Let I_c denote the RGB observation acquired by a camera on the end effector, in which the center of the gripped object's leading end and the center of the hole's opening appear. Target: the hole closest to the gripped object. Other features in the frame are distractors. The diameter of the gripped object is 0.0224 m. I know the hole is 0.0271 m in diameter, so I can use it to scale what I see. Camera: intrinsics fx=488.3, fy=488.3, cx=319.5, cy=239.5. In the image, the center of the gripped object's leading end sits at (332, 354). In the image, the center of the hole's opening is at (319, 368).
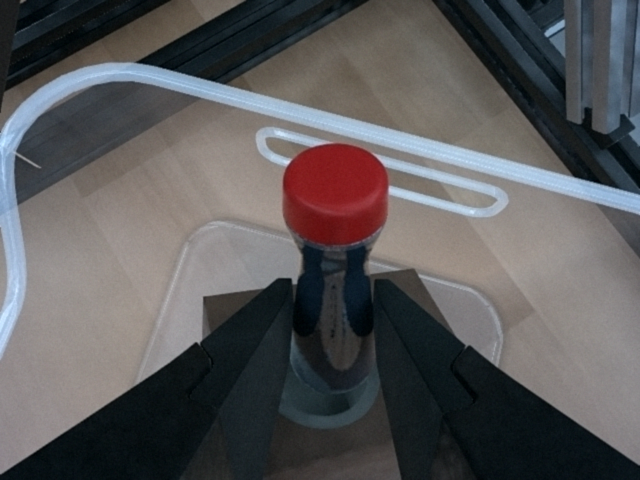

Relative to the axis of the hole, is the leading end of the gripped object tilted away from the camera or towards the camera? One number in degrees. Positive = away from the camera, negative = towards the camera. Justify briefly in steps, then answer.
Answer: Leading end at (332, 354)
50 mm back along its center line: (334, 225)
If it were straight, that would be at (381, 207)
The difference has a component of 26.1 px towards the camera
At about 3.23 px/mm, that's 26.1 / 3.23 = 8.1 mm
Its rear end leans asin(8.1 / 50) = 9° that way, so its leading end points away from the camera
Answer: 9
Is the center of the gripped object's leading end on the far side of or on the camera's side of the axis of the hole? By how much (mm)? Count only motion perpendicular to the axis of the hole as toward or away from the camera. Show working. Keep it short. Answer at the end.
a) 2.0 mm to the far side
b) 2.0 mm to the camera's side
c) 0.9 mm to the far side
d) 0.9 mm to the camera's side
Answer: Leading end at (332, 354), hole at (319, 368)
Gap along the axis ≈ 7.0 mm
Pushed straight in, it lands at (327, 369)
Its miss has a component of 2.7 px away from the camera
Scale that way ≈ 3.13 px/mm
Offset = 2.7 / 3.13 = 0.9 mm
Answer: c
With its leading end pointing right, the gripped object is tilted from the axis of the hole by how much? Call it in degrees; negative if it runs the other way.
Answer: 8
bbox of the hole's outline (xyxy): [269, 328, 367, 415]
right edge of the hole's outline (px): (366, 385)
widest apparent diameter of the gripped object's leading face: 85 px
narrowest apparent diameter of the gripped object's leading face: 77 px
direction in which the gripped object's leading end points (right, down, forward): [0.01, 0.65, 0.76]
